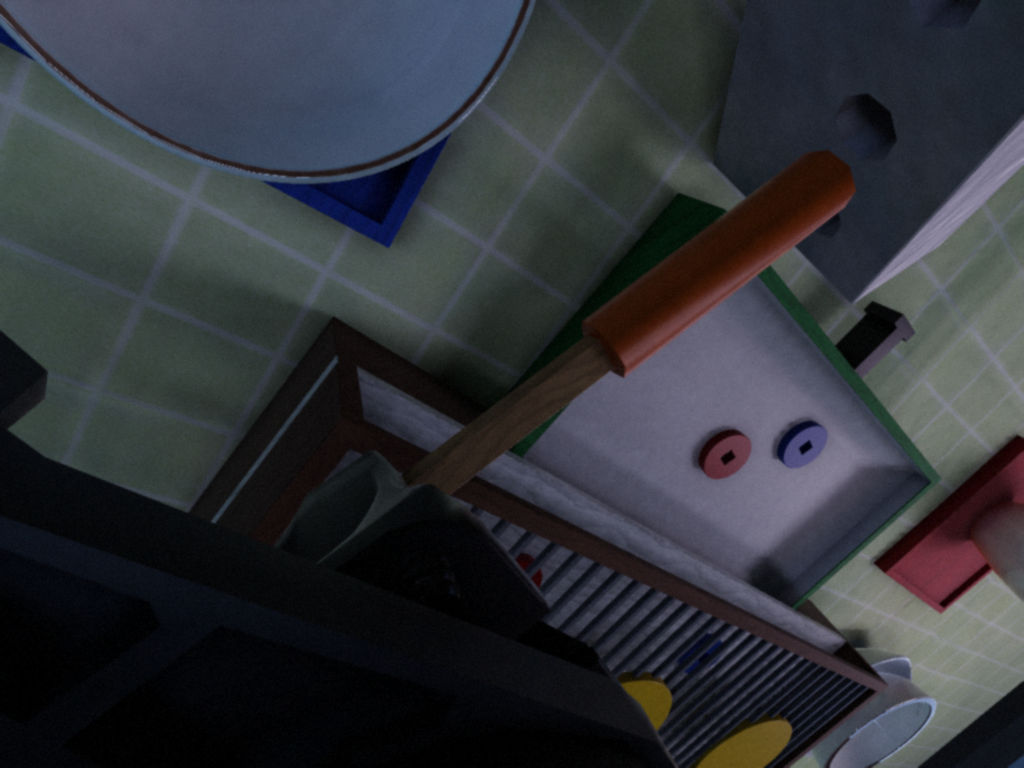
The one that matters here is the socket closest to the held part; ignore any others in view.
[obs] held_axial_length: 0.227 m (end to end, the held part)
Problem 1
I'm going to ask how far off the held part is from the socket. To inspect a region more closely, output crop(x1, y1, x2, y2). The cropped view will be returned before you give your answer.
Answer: crop(604, 0, 1024, 420)
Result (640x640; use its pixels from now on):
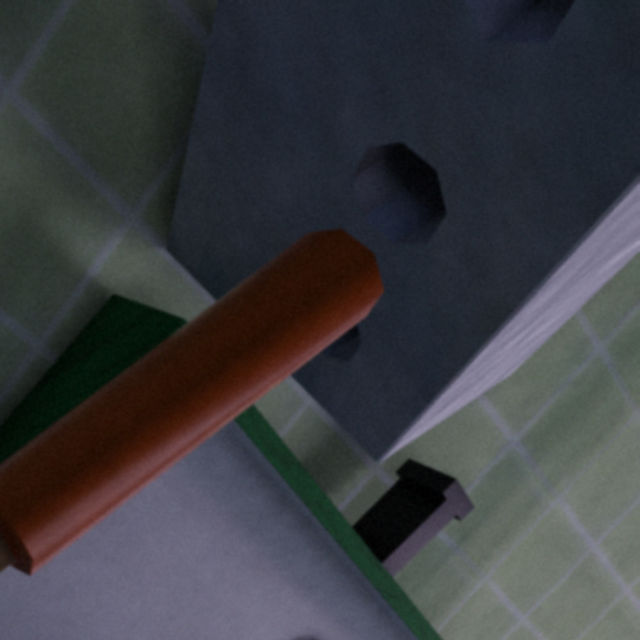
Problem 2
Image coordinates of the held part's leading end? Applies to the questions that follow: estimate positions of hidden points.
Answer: (338, 273)
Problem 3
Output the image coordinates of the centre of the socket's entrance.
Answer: (397, 195)
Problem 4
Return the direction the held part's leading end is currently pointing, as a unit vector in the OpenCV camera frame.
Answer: [0.79, -0.60, 0.10]
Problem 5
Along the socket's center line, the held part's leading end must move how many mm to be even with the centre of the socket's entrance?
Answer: 20.6 mm
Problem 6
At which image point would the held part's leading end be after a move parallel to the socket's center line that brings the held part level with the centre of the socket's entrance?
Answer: (441, 203)
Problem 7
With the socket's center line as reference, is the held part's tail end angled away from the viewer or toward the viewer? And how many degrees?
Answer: Toward, 8 degrees
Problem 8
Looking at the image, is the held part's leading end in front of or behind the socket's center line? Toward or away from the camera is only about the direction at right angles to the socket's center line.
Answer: In front
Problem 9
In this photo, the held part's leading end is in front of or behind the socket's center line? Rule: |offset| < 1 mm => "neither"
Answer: In front
